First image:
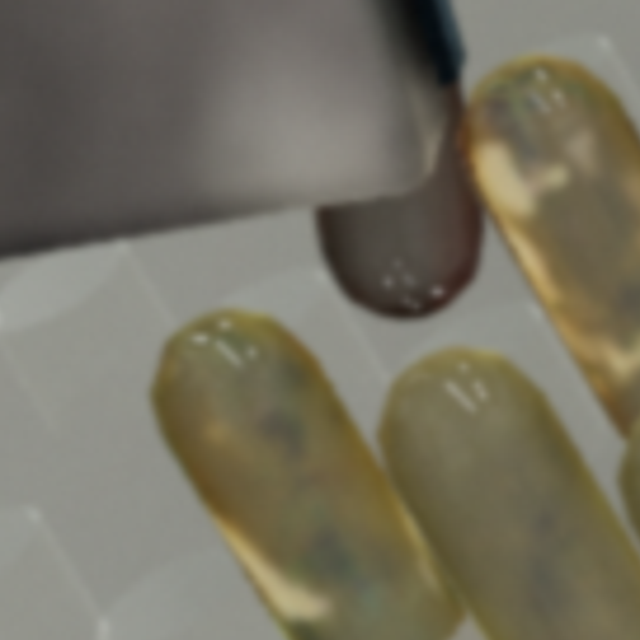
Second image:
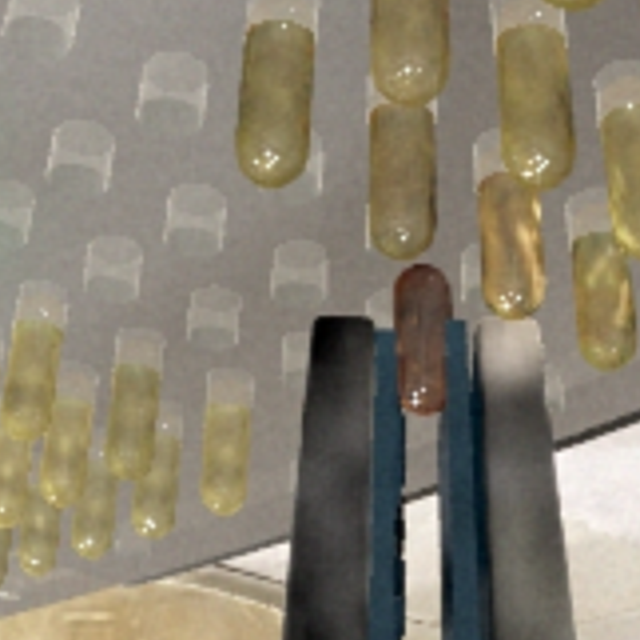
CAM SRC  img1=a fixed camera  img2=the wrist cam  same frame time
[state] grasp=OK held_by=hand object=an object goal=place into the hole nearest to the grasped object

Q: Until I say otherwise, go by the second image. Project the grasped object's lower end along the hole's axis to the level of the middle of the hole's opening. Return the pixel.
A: (420,245)
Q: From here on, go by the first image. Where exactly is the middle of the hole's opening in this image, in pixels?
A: (465,352)
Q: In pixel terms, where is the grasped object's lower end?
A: (415,310)
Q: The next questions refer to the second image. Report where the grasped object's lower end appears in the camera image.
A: (421,274)
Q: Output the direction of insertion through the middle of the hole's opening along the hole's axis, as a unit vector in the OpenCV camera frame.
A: [-0.02, -0.77, 0.64]
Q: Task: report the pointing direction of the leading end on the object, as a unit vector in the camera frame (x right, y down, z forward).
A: [-0.04, -0.51, 0.86]
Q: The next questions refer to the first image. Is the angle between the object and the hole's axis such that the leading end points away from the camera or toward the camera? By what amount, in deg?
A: 7.6° away
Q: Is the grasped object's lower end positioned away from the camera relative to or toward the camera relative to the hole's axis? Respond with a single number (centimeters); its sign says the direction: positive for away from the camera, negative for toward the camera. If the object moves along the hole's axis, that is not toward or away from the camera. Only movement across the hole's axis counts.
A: -0.24
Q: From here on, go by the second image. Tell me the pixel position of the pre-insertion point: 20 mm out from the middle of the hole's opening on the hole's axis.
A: (397,418)
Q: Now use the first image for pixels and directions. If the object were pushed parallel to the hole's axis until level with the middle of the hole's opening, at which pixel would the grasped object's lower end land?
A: (460,384)
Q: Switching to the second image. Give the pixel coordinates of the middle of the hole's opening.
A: (396,246)
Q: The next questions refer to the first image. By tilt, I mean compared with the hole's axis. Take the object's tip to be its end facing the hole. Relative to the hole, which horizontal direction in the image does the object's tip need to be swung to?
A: Right
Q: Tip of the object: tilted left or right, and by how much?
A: Left by 18.3°
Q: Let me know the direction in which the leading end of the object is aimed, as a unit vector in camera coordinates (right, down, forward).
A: [0.18, 0.85, 0.50]
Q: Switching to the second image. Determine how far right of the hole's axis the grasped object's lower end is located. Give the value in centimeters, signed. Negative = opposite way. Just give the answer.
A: 0.26
